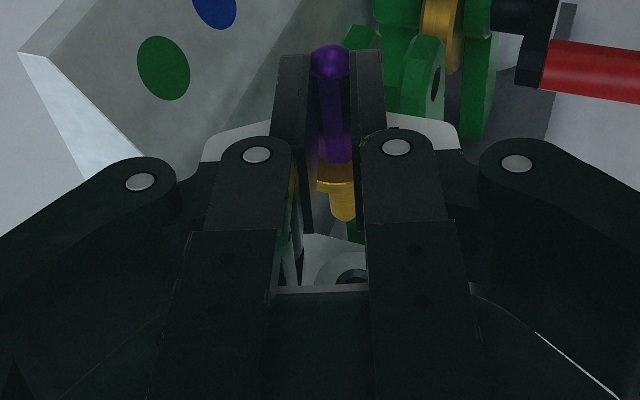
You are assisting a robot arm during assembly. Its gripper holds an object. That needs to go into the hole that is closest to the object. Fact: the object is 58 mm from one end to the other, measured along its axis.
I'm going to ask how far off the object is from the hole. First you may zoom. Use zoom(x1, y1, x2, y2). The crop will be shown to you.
zoom(250, 40, 510, 300)
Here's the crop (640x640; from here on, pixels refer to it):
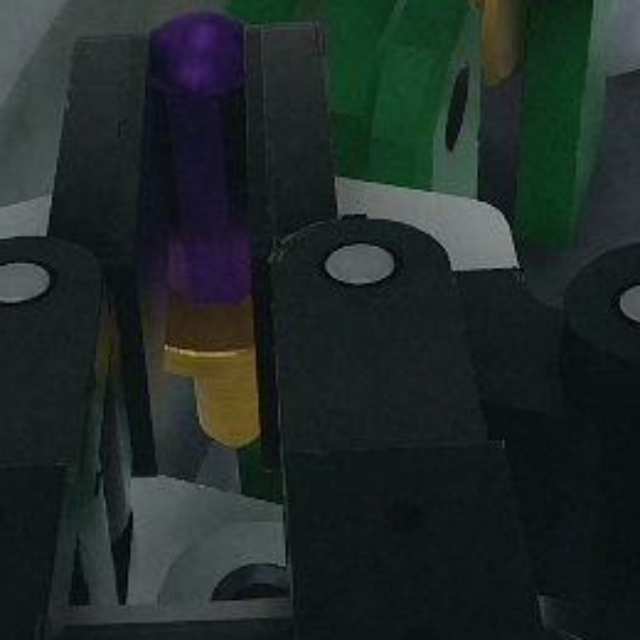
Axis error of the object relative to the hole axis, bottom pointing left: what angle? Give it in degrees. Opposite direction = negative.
1
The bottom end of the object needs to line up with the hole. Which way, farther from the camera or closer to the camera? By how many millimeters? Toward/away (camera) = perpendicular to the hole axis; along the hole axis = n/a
4.1 mm closer
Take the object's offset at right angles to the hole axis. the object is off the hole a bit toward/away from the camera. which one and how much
away, 4.1 mm
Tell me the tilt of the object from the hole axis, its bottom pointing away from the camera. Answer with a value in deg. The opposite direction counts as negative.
1
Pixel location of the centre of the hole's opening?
(260, 605)
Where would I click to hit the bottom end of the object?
(236, 430)
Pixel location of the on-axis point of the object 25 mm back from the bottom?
(221, 281)
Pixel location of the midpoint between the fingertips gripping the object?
(205, 125)
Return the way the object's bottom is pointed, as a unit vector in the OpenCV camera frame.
[0.09, 0.61, 0.78]
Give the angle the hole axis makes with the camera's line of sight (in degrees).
32
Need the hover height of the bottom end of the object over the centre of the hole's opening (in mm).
30.3
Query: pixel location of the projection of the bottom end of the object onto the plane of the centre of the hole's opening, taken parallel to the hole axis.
(253, 578)
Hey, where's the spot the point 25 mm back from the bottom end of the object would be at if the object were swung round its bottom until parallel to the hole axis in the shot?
(218, 278)
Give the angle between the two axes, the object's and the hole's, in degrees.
1
